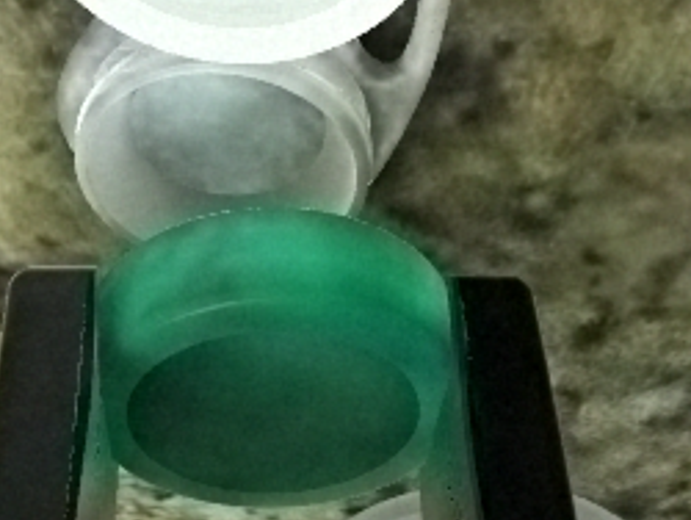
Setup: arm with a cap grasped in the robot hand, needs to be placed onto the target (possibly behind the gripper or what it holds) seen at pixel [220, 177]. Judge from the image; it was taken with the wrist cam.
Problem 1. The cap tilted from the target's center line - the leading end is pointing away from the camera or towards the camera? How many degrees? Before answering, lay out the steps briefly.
If it were straight, the cap would be seen about 53° from end-on
It's seen about 53° from end-on
Its rear end leans 53 - 53 = 0°
So: 0°
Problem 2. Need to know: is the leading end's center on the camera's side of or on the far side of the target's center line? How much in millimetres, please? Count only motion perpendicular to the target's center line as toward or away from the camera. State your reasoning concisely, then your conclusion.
Leading end at (271, 329), target at (220, 177)
Gap along the axis ≈ 14.4 mm
Pushed straight on, it lands at (281, 204)
Its miss has a component of 20.8 px away from the camera
Scale that way ≈ 7.54 px/mm
Offset = 20.8 / 7.54 = 2.8 mm
So: far side, 2.8 mm
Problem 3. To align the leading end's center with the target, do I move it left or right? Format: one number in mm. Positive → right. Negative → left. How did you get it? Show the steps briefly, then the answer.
Leading end at (271, 329), target at (220, 177)
Gap along the axis ≈ 14.4 mm
Pushed straight on, it lands at (281, 204)
Its miss has a component of 62.7 px right
Scale that way ≈ 11.02 px/mm
Offset = 62.7 / 11.02 = 5.7 mm
So: -5.7
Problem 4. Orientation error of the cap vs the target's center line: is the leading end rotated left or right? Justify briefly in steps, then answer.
Leading end at (271, 329)
10 mm back along its center line: (273, 430)
If it were straight, that would be at (263, 430)
The difference has a component of 10.1 px right
At about 12.56 px/mm, that's 10.1 / 12.56 = 0.8 mm
Its rear end leans asin(0.8 / 10) = 5° that way, so its leading end points left
So: left
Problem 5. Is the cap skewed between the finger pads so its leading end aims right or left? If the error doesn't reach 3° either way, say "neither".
neither
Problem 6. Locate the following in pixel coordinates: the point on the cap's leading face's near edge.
(288, 204)
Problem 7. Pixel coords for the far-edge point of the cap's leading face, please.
(257, 428)
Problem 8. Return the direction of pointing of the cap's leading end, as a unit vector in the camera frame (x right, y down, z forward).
[0.03, -0.80, 0.59]
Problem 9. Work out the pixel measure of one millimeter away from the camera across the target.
7.7
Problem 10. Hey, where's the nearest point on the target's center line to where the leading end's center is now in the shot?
(205, 303)
